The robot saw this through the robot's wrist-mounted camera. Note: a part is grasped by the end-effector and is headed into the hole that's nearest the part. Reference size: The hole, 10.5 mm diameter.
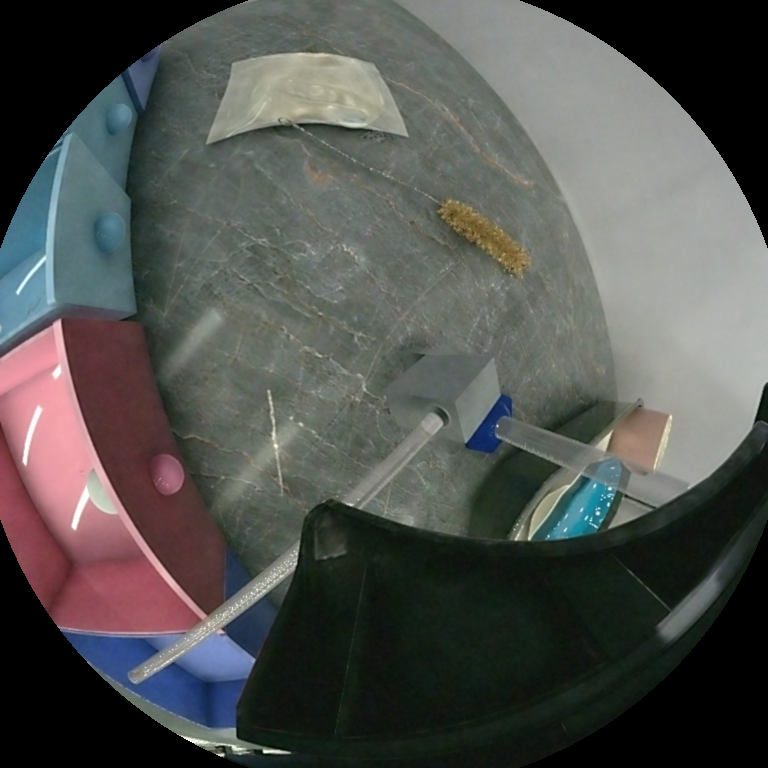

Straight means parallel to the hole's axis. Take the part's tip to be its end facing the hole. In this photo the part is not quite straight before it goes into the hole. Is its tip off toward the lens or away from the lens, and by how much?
Toward the lens, 11.1°
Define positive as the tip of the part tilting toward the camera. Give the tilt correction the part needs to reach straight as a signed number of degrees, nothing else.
-11.1
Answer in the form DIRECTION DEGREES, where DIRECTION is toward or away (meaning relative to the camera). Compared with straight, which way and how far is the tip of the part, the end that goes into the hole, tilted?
toward 11.1
